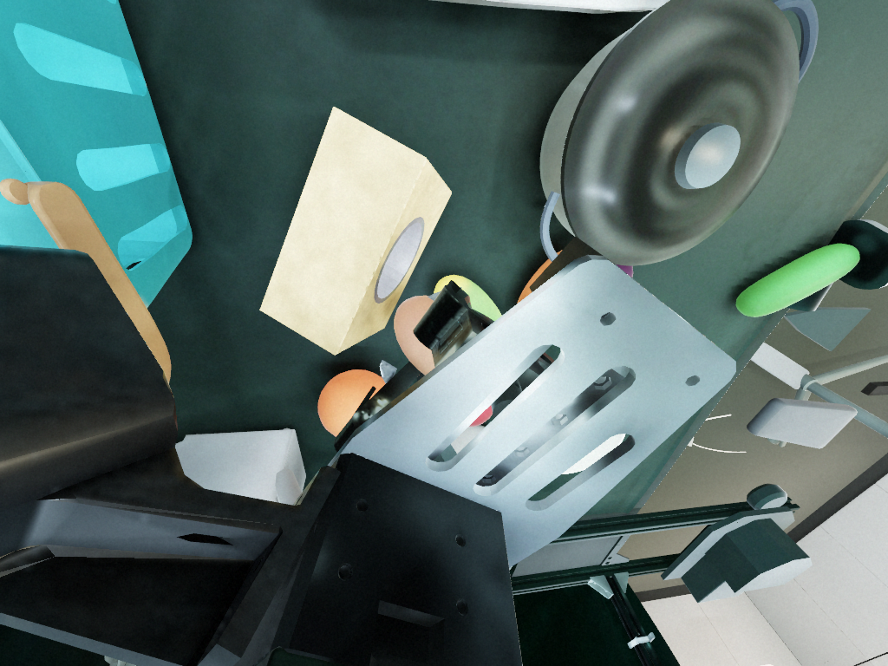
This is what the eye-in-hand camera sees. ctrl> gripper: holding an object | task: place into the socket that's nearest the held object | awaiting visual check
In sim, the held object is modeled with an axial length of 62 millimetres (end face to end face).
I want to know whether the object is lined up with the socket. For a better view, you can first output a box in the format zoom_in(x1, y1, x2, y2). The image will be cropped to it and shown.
zoom_in(250, 170, 480, 400)
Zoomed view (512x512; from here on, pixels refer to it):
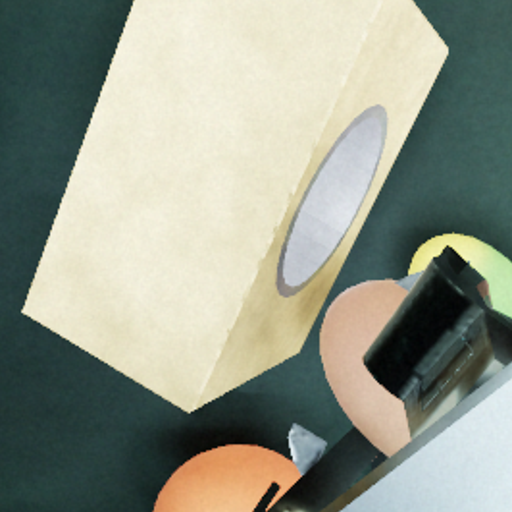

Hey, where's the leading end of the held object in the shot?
(335, 301)

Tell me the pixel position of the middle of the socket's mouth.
(334, 205)

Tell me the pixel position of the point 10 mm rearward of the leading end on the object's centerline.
(365, 327)

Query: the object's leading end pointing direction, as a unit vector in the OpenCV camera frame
[-0.75, -0.65, 0.11]

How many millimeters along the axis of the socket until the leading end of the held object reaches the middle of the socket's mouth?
9.8 mm

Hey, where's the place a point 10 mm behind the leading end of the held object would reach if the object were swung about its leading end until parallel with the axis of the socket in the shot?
(370, 321)

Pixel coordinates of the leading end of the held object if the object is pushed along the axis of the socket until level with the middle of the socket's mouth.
(302, 281)

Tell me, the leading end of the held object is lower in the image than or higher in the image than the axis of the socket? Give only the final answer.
Lower

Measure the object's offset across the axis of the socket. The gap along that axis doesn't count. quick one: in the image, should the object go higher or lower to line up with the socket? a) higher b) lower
a

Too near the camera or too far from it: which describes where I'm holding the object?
Too far from it.

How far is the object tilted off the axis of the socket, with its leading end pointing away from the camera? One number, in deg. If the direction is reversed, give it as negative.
4

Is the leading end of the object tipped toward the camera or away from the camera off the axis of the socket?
Away
